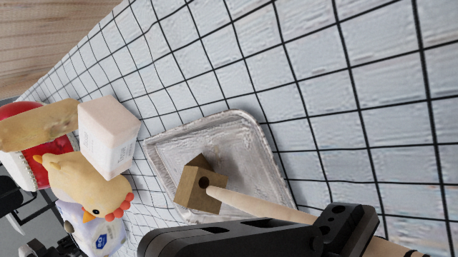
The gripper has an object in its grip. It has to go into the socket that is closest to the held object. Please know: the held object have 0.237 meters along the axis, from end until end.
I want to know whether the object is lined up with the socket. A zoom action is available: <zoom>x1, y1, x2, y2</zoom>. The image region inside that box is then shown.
<zoom>160, 150, 260, 250</zoom>
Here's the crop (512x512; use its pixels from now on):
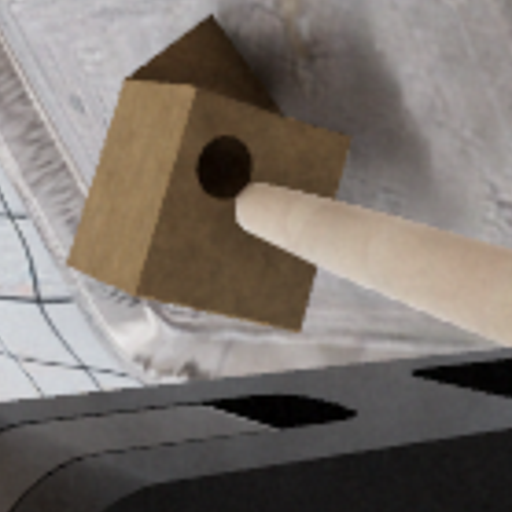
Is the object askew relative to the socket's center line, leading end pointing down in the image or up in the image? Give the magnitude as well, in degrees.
2° up
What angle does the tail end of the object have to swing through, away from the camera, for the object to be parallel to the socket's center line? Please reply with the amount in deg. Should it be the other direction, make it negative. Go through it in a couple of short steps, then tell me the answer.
Leading end at [257, 207]
50 mm back along its center line: [351, 241]
If it were straight, that would be at [377, 238]
The difference has a component of 23.2 px toward the camera
At about 4.16 px/mm, that's 23.2 / 4.16 = 5.6 mm
Its tail end leans asin(5.6 / 50) = 6° that way, so its leading end points away from the camera
=> 6
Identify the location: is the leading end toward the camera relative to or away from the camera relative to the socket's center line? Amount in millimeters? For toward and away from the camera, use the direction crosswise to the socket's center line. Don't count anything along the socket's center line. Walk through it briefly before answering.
Leading end at [257, 207], socket at [225, 167]
Gap along the axis ≈ 14.0 mm
Pushed straight in, it lands at [229, 199]
Its miss has a component of 12.1 px away from the camera
Scale that way ≈ 3.64 px/mm
Offset = 12.1 / 3.64 = 3.3 mm
=> 3.3 mm away
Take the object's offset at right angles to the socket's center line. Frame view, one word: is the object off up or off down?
down
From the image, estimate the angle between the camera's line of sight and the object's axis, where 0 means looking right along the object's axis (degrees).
23
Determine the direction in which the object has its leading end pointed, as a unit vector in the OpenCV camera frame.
[-0.44, 0.09, 0.89]
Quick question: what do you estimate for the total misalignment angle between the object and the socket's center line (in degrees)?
7
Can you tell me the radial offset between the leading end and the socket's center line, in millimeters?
8.0
